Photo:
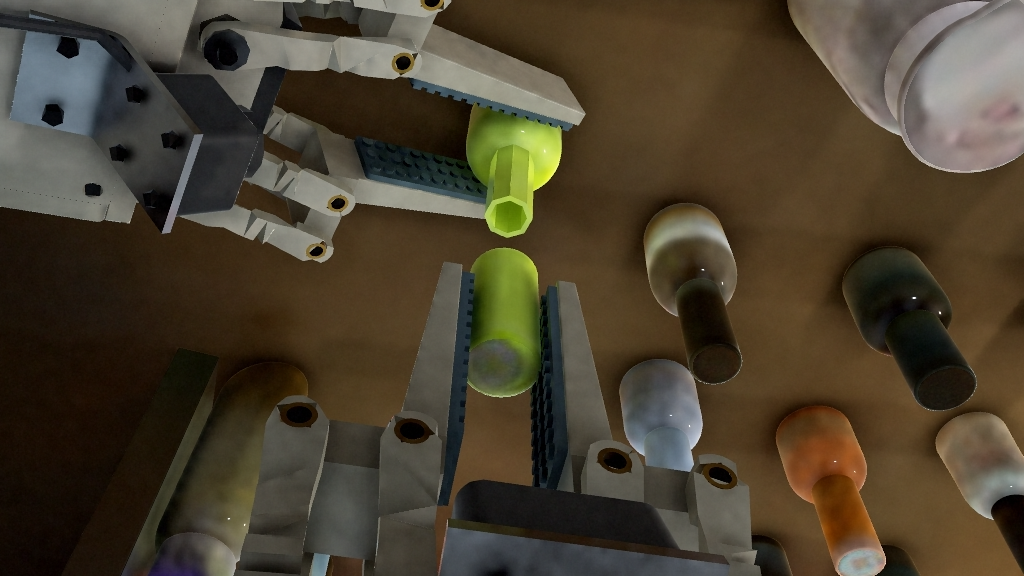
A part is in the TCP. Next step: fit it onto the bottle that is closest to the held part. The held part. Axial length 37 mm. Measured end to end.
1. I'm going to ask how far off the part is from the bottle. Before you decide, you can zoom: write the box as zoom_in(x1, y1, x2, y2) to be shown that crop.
zoom_in(410, 130, 660, 380)
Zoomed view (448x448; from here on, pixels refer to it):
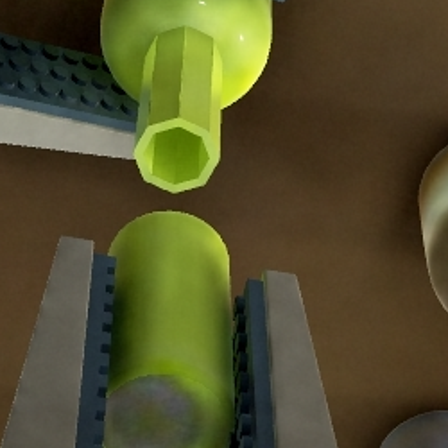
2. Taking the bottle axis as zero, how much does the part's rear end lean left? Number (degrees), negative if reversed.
-1
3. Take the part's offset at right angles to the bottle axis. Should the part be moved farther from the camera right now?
No
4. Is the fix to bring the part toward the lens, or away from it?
Toward the lens, 1.8 mm.
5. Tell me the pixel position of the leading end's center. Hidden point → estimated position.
(168, 260)
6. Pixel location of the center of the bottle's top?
(176, 155)
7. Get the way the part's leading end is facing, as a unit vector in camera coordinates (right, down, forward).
[0.01, -0.54, 0.84]
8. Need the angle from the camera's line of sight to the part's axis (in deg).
32°
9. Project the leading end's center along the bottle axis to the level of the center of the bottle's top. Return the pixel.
(174, 166)
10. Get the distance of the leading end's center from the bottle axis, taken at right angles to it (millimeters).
1.8 mm
